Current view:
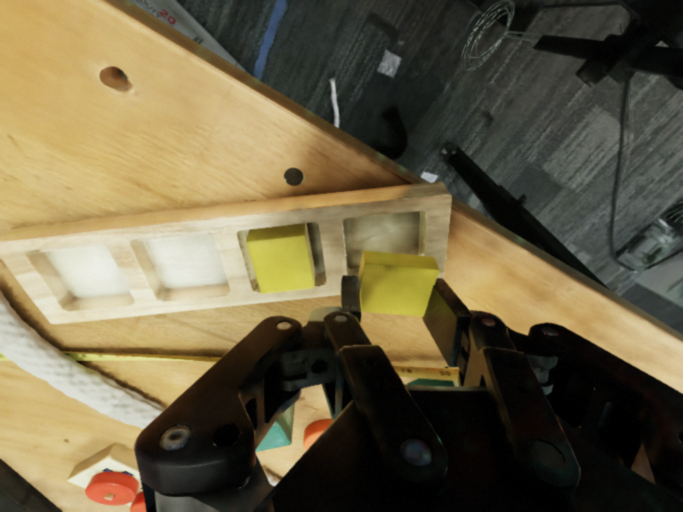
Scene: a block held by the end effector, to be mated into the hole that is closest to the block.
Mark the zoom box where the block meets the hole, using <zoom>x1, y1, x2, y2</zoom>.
<zoom>310, 170, 450, 310</zoom>
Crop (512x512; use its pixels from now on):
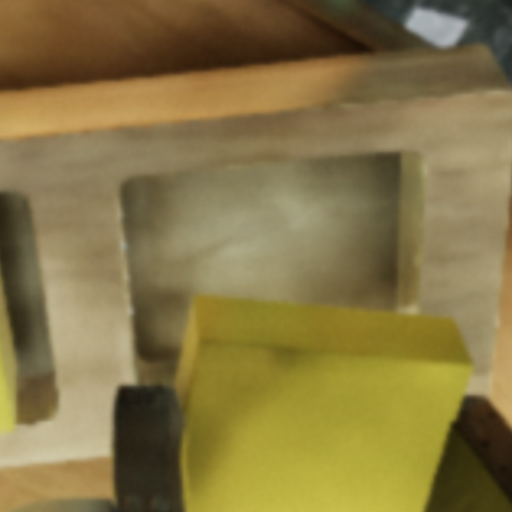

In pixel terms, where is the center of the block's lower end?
(301, 392)

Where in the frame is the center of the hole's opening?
(273, 287)

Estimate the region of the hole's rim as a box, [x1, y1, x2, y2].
[115, 146, 424, 412]

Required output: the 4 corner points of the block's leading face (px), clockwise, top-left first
(188, 291), (454, 315), (404, 484), (158, 463)

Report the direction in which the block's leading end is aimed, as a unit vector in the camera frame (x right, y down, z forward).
[-0.02, -0.53, 0.85]

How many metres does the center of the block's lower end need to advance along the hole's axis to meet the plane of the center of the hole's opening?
0.0206 m

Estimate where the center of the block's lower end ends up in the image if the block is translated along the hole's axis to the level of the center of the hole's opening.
(277, 301)

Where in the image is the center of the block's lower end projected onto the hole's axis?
(297, 377)

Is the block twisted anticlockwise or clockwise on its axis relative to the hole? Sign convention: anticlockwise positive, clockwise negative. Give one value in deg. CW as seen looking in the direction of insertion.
-12

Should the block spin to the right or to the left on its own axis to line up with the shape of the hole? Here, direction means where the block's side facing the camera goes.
left

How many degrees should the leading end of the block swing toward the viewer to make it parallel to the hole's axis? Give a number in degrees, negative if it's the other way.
2

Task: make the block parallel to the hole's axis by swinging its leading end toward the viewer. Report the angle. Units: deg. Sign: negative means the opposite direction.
2

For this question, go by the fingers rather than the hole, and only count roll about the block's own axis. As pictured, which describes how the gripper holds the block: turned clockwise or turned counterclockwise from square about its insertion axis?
It's held turned clockwise from square.

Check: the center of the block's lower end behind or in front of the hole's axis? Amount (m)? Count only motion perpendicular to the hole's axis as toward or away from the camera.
behind, 0.0024 m

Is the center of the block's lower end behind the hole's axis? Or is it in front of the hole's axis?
behind

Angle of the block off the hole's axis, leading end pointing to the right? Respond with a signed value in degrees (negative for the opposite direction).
1
